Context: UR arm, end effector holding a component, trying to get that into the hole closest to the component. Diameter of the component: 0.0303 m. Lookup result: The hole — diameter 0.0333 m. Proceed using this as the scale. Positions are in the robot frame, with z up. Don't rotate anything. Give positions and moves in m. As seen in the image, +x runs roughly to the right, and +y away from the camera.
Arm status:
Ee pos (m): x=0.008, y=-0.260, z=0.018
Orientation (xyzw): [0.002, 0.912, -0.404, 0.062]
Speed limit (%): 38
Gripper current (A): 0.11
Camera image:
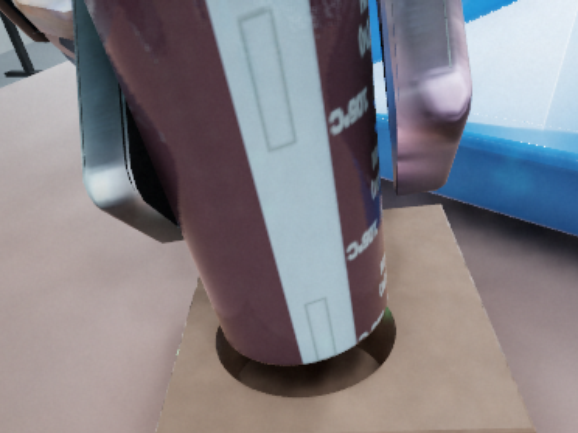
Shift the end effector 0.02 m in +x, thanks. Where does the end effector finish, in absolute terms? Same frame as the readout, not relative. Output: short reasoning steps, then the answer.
Now at x=0.008, y=-0.260, z=0.018
Move by x=0.020, y=0.000, z=0.000
x: 0.008 + 0.020 = 0.028
y: -0.260 + 0.000 = -0.260
z: 0.018 + 0.000 = 0.018
=> x=0.028, y=-0.260, z=0.018
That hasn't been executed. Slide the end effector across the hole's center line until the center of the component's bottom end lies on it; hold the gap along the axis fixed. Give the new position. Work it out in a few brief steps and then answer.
Now at x=0.008, y=-0.260, z=0.018
Move by x=0.000, y=-0.002, z=0.000
x: 0.008 + 0.000 = 0.008
y: -0.260 - 0.002 = -0.262
z: 0.018 + 0.000 = 0.018
=> x=0.008, y=-0.262, z=0.018
